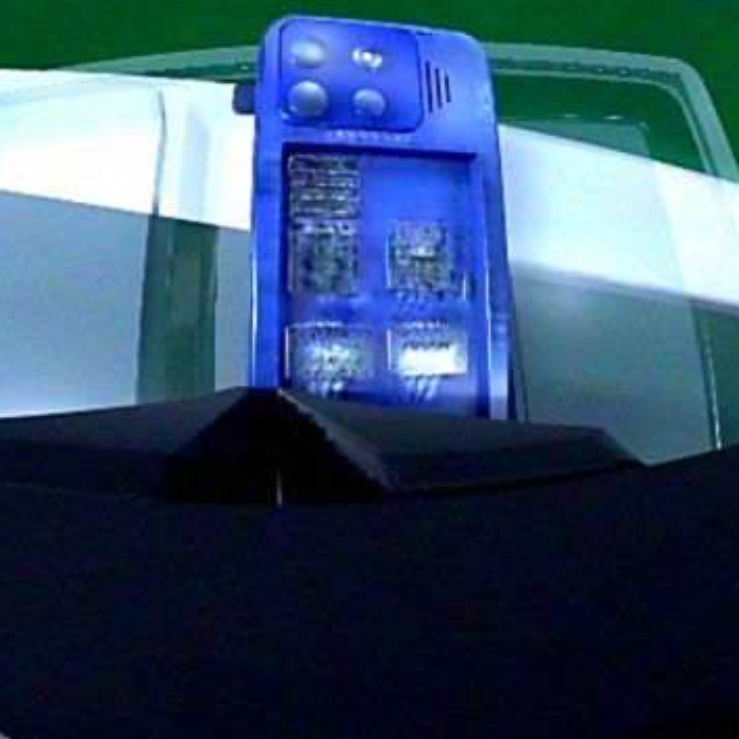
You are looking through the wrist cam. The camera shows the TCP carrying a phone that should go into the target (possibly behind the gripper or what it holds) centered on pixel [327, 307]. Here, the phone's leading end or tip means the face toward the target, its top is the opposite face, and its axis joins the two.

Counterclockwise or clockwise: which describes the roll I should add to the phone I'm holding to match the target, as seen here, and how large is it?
Counterclockwise, 2°.
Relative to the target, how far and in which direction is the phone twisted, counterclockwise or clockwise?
It's twisted 2° clockwise.
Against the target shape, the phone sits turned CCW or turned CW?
CW
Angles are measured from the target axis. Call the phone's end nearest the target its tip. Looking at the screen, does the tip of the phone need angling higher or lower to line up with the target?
Lower
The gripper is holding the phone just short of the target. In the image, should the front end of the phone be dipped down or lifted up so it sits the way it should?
down
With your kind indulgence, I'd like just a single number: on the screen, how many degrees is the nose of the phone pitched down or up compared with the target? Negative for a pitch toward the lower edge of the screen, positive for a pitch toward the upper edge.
+12°
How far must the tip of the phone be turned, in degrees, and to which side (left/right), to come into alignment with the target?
9 degrees, right
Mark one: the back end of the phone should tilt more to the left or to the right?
left
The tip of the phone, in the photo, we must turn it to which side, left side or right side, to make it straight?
right
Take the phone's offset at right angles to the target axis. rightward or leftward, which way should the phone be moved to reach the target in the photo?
leftward
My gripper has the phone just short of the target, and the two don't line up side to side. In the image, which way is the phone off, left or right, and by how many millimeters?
Right, 7.4 mm
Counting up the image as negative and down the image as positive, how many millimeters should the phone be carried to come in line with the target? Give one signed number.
-4.7 mm
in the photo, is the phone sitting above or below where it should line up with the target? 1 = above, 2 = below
2
